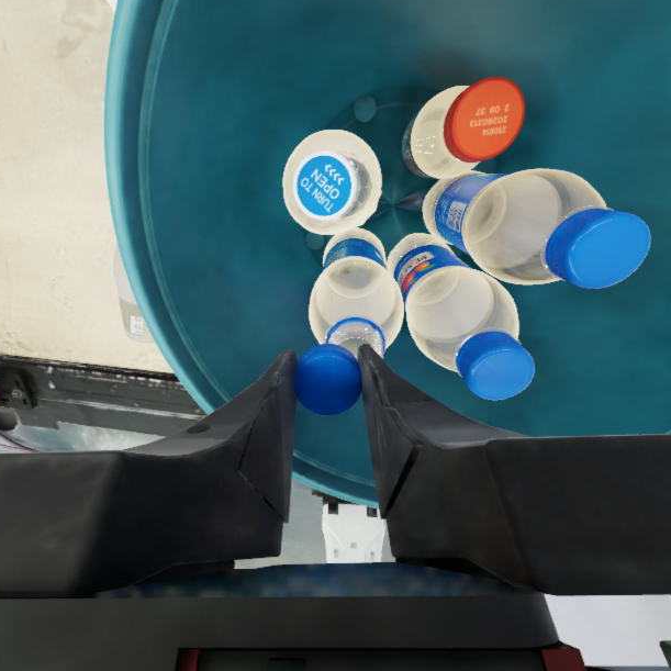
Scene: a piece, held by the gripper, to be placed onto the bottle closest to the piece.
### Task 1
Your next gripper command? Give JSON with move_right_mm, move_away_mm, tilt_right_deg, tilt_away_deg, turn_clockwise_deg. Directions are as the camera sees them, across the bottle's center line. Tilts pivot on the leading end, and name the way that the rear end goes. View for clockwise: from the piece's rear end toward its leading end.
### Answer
{"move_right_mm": 12.4, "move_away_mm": -4.2, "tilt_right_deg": -4, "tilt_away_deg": 14, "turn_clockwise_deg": 0}
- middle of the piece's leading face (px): (327, 375)
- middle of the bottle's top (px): (355, 358)
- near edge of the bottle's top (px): (357, 335)
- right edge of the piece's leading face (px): (360, 376)
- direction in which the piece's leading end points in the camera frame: [0.02, -0.22, 0.98]
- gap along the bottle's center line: 9.5 mm
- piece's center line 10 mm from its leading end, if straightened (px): (326, 387)
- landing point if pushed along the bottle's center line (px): (329, 364)
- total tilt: 15°
